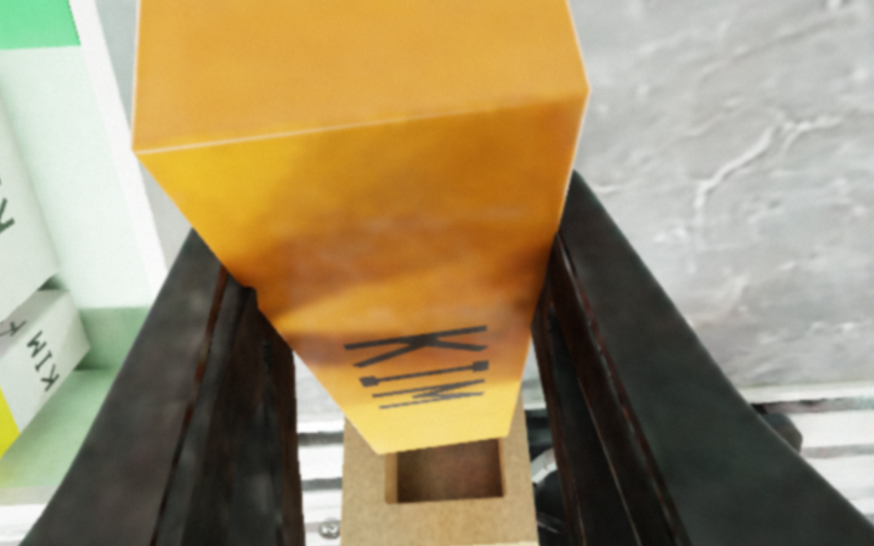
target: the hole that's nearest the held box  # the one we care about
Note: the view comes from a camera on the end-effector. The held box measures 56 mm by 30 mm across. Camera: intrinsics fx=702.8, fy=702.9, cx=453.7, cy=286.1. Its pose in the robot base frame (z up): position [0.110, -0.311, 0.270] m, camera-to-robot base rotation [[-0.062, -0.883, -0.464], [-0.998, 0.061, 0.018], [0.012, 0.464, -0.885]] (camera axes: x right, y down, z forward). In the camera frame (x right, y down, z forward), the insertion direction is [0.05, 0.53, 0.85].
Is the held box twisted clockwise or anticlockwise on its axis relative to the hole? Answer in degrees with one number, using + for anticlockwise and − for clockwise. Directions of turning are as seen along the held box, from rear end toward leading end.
4
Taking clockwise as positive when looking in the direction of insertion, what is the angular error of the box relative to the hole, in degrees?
-4°
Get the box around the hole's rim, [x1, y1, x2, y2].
[384, 304, 507, 504]
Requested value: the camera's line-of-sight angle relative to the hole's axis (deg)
23
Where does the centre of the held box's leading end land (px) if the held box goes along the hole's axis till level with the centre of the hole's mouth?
(438, 392)
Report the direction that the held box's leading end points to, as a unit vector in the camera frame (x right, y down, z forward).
[0.03, 0.38, 0.92]
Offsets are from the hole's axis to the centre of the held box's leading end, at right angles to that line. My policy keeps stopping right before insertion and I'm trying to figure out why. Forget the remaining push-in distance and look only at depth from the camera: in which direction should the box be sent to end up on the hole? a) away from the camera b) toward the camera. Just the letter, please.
b
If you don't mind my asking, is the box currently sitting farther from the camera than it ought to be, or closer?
farther
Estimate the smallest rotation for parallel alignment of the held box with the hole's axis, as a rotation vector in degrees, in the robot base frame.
[0, 10, 1]
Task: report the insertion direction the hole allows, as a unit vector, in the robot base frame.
[-0.86, 0.00, -0.51]
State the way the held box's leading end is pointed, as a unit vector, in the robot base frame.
[-0.77, 0.01, -0.64]
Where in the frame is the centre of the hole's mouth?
(441, 397)
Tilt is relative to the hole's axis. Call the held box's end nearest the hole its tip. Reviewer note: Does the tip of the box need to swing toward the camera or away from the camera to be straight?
The tip needs to swing 10° toward the camera.
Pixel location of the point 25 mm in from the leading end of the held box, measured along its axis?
(419, 286)
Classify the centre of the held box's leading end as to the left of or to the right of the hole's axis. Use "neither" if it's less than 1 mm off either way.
neither
